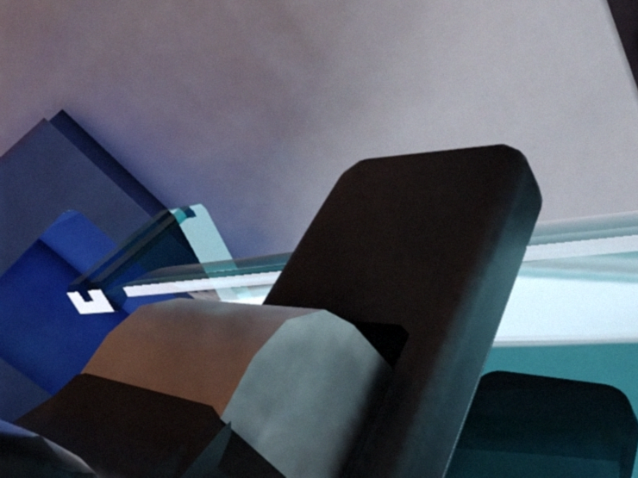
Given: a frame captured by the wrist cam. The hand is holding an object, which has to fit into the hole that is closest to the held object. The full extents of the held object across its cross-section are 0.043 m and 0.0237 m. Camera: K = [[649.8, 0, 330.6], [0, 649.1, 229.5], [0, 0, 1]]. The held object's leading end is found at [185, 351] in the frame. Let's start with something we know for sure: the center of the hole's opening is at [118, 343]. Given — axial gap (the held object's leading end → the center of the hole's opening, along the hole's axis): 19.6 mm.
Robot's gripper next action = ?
Swing the object's tail end 4° toward the bottom of the picture and 19° to the near side, pivoting on its leading end. Turn it 13° counterclockwise, as seen from its tail end. Shift the object 4.8 mm to the near side. Then slide it straight in.
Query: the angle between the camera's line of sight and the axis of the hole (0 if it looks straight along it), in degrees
18°
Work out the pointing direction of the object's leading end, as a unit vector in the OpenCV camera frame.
[-0.82, 0.11, 0.56]
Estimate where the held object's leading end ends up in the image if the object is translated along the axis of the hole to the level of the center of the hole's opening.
[143, 347]
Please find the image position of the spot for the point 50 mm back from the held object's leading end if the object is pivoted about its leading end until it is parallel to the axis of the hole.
[382, 369]
